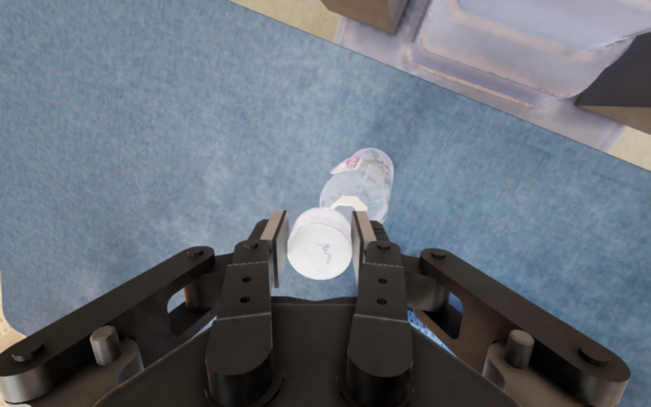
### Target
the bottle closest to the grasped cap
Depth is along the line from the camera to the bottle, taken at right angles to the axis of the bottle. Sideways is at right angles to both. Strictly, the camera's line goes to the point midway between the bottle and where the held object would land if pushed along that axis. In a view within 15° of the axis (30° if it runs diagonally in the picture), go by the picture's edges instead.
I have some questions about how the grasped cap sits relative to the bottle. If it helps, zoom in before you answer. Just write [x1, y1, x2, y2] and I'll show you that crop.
[270, 170, 410, 310]
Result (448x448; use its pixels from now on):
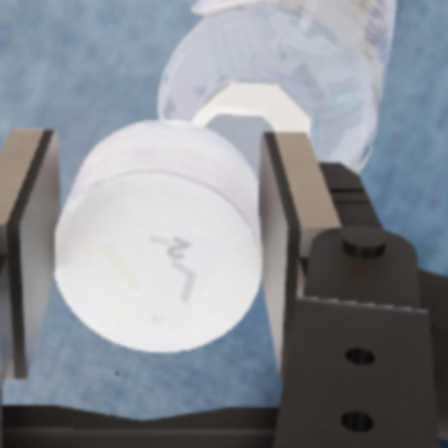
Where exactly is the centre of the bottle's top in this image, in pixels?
[238, 165]
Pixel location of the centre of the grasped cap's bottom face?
[167, 203]
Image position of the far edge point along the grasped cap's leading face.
[129, 275]
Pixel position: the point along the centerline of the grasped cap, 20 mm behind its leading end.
[156, 262]
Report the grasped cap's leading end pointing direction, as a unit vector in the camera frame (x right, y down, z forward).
[0.08, -0.37, 0.92]
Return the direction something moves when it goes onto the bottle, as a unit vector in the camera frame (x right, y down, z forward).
[0.24, -0.31, 0.92]
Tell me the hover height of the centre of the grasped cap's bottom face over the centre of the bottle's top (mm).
40.3 mm
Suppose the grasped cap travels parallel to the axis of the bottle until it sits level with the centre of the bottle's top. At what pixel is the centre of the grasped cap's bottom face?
[214, 128]
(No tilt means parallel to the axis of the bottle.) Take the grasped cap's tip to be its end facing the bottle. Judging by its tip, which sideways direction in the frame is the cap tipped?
Left
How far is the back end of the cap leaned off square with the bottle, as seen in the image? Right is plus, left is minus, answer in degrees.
10°
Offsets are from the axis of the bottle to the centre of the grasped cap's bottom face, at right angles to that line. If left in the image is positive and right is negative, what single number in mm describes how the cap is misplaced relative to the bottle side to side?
+8.3 mm
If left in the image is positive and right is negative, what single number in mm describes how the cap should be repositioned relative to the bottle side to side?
-8.3 mm
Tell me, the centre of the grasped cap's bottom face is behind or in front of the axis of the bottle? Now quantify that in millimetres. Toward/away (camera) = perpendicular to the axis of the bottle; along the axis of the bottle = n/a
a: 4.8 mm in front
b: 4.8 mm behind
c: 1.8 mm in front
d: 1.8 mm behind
a
